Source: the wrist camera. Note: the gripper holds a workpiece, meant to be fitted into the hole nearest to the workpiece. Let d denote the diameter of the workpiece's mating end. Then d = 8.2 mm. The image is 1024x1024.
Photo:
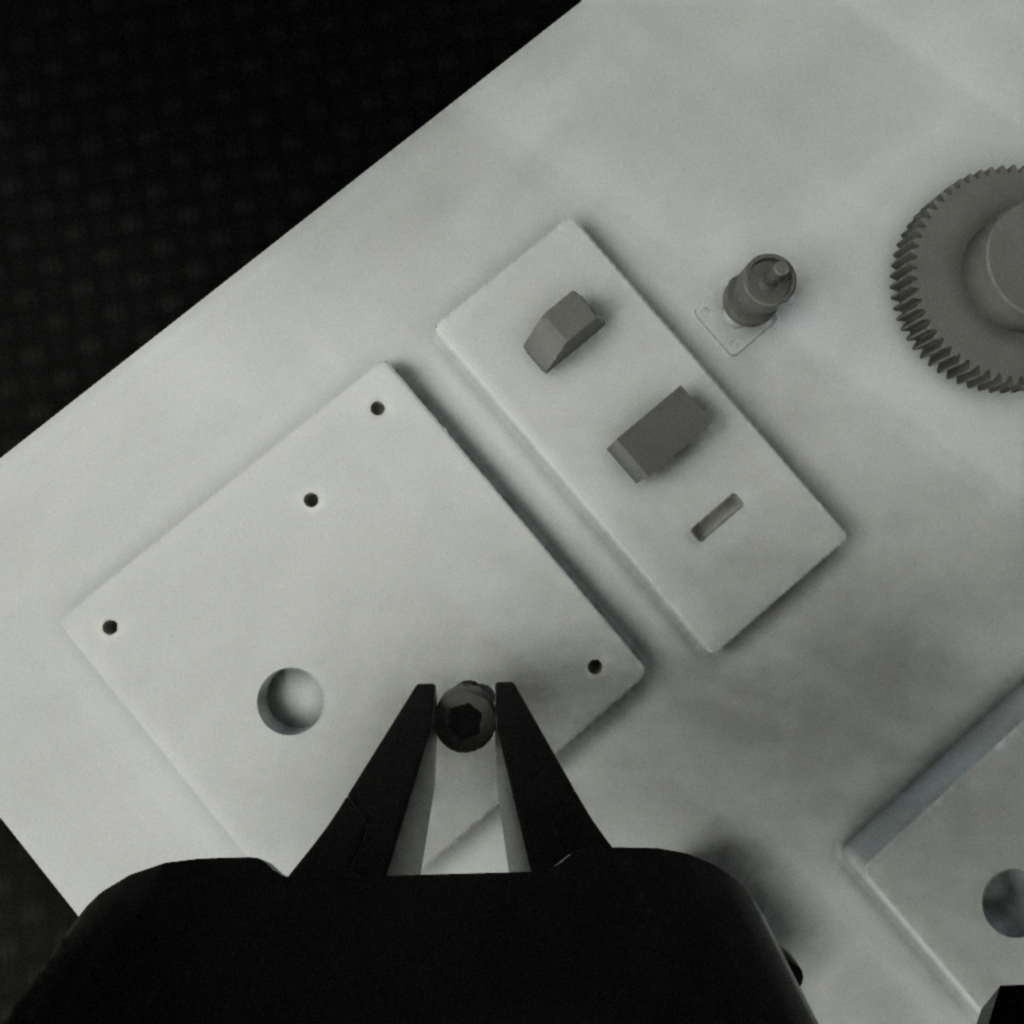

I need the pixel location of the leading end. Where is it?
(468, 696)
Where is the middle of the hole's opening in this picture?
(479, 700)
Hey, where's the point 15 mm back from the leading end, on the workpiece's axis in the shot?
(466, 708)
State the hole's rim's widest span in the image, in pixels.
34
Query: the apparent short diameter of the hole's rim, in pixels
34
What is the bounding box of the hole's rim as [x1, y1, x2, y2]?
[462, 683, 496, 718]
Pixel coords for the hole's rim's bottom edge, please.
(479, 718)
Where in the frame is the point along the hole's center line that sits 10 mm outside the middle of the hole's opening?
(478, 708)
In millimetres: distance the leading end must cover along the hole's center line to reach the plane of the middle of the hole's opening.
Unclear from nearly end-on: probably 0 to 17 mm. A look from the side would help.
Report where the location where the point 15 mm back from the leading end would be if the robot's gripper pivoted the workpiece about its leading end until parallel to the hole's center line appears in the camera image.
(465, 709)
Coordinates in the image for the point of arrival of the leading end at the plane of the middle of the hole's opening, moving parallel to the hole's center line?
(469, 688)
